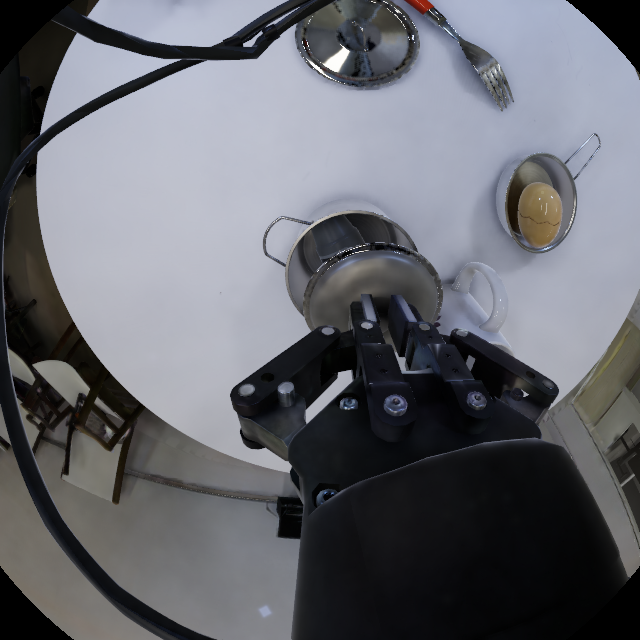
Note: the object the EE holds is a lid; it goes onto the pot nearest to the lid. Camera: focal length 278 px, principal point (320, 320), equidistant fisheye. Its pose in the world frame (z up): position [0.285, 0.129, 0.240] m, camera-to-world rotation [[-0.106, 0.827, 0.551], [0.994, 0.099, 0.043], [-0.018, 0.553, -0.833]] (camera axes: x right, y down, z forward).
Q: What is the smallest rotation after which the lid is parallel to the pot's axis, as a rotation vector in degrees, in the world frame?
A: [0, -7, 0]

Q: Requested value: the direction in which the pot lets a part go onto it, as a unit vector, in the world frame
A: [0.00, 0.00, -1.00]

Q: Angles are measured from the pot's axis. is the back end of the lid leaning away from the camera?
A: yes

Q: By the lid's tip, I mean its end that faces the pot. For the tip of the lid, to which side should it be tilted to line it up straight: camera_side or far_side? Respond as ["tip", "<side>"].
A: ["tip", "far_side"]

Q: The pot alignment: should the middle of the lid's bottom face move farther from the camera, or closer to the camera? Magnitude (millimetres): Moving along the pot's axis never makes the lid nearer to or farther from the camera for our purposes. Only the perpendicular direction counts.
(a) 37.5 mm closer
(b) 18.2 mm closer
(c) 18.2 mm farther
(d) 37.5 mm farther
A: b

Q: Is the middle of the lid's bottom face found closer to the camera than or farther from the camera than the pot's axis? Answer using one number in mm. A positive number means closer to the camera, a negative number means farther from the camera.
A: -18.2
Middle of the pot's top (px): (354, 278)
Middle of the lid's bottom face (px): (374, 308)
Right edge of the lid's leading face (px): (442, 293)
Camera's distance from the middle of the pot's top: 19.0 cm
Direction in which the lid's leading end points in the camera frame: [0.03, -0.64, 0.76]
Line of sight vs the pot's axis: 26 degrees
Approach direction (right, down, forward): [0.02, -0.55, 0.83]
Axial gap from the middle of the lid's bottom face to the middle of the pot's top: 13.2 mm
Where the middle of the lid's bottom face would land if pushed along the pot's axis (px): (371, 298)
